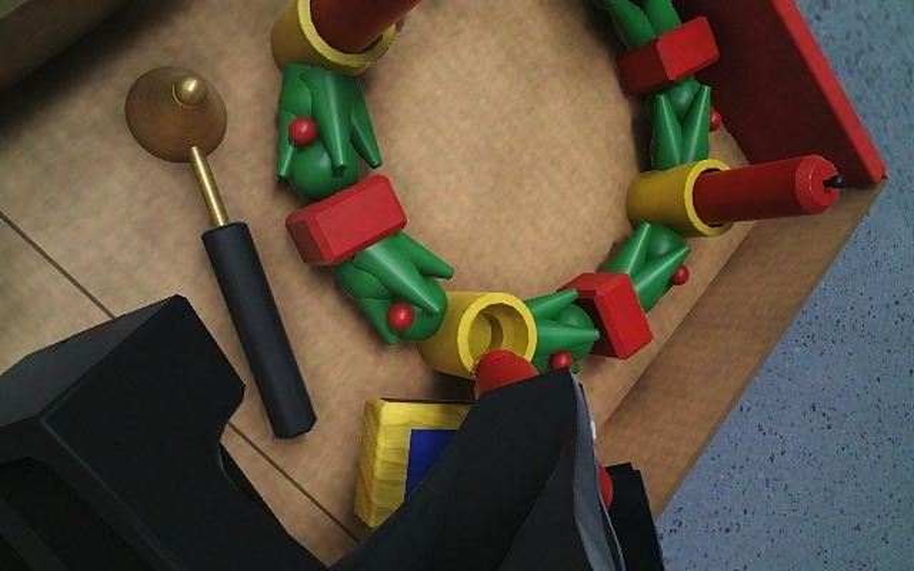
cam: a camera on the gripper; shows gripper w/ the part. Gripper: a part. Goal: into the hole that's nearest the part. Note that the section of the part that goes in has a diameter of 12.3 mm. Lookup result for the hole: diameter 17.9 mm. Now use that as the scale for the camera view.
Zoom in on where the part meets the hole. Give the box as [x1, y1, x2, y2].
[380, 240, 610, 470]
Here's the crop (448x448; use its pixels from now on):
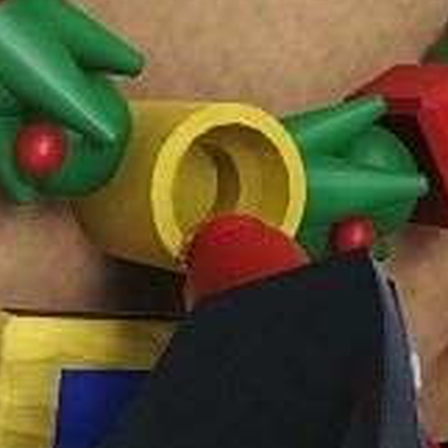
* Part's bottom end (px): [229, 252]
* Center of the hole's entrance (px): [231, 192]
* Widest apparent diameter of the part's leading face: 93 px
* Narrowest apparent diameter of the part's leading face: 83 px
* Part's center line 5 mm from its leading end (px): [238, 268]
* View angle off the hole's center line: 31°
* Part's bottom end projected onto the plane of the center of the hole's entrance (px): [211, 248]
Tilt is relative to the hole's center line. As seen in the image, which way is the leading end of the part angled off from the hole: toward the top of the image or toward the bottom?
top
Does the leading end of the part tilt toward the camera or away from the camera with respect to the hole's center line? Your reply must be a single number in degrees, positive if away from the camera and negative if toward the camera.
14
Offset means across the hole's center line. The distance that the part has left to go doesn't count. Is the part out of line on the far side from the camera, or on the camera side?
On the camera side, 2 mm.
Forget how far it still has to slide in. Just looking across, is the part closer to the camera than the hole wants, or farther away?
closer
